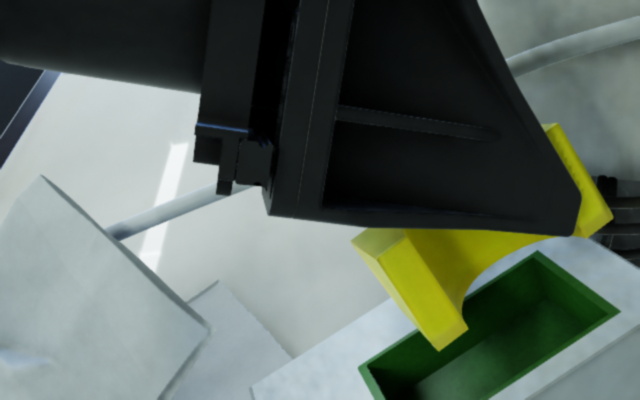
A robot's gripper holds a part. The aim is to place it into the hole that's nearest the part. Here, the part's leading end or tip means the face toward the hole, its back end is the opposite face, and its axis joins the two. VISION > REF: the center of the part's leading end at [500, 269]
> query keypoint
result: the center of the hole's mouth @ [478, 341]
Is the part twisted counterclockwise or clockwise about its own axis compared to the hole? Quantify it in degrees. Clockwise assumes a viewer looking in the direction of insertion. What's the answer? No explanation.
Counterclockwise, 2°
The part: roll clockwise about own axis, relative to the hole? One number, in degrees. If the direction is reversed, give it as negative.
-2
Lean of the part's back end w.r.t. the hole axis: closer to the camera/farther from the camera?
Farther
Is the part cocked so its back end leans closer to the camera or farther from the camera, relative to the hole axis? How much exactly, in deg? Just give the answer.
Farther, 13°
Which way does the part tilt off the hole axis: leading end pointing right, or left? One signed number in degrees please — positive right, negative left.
+8
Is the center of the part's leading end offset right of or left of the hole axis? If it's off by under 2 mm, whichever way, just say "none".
Right
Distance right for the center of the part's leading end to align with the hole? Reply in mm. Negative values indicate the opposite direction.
-14.5
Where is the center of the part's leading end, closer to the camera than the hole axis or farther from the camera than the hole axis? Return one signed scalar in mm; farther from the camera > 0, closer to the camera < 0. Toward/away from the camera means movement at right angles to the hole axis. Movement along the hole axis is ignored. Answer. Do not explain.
+11.6
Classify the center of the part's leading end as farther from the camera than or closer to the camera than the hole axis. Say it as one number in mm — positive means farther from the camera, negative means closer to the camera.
+11.6
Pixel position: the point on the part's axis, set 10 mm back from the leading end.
[483, 243]
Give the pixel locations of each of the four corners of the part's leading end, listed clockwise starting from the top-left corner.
[401, 313], [550, 201], [614, 218], [439, 352]
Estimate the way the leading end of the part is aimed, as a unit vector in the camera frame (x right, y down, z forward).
[0.56, 0.79, 0.24]
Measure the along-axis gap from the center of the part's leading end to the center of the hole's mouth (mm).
12.2 mm
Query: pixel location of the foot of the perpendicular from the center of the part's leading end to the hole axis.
[464, 313]
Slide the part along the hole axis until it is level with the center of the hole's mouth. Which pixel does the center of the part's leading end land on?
[511, 297]
